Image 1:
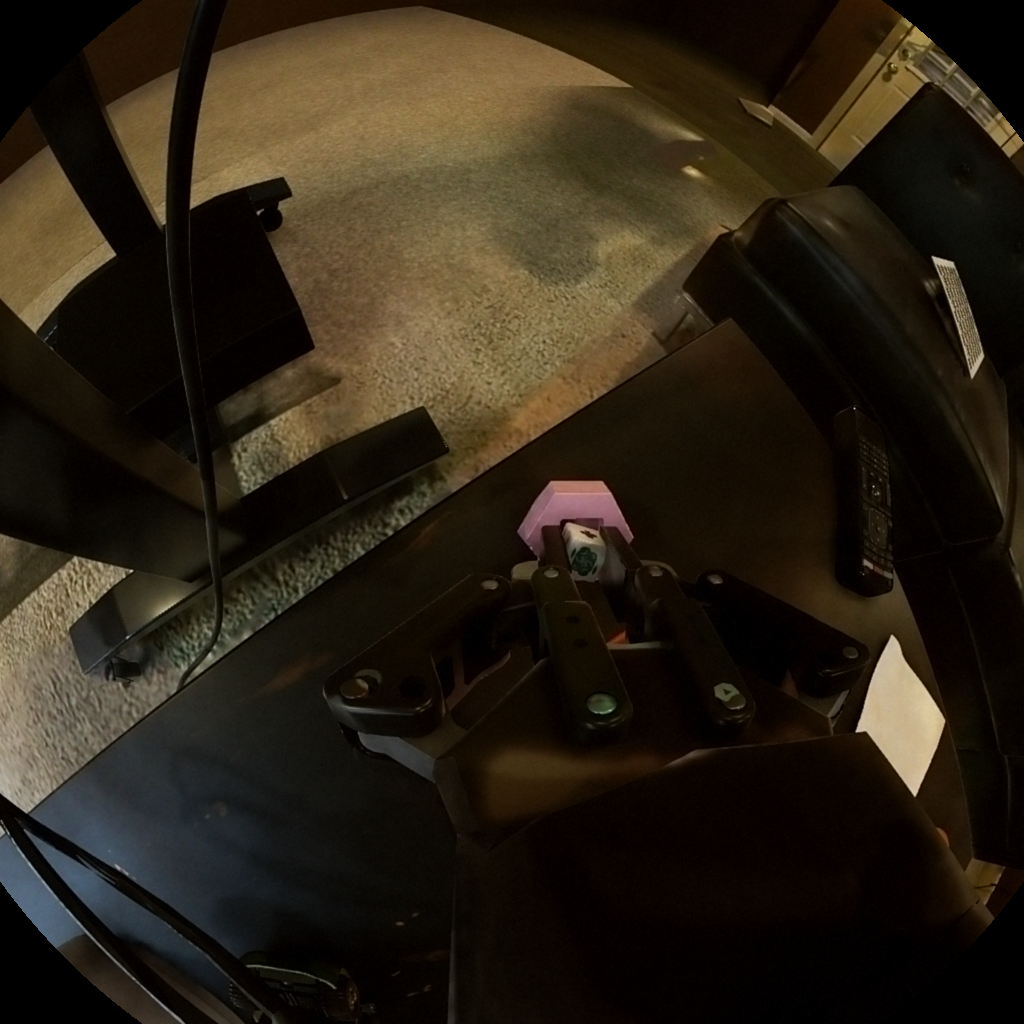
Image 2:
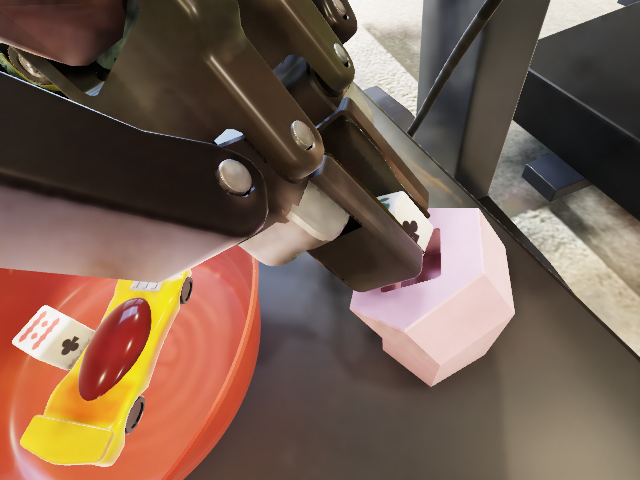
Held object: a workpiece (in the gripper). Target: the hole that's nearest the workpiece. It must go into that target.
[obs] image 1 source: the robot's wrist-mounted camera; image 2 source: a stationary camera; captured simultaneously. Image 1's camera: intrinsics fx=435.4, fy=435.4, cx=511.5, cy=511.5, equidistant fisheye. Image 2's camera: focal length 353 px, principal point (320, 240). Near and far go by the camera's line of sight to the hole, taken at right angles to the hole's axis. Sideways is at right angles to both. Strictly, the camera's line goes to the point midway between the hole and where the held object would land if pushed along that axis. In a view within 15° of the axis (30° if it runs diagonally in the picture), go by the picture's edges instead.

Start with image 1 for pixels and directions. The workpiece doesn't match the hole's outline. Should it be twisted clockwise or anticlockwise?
anticlockwise
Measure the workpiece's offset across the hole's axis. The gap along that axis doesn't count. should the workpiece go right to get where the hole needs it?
yes
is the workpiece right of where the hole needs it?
no
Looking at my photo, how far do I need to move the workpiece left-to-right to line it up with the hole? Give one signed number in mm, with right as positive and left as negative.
+2.0 mm
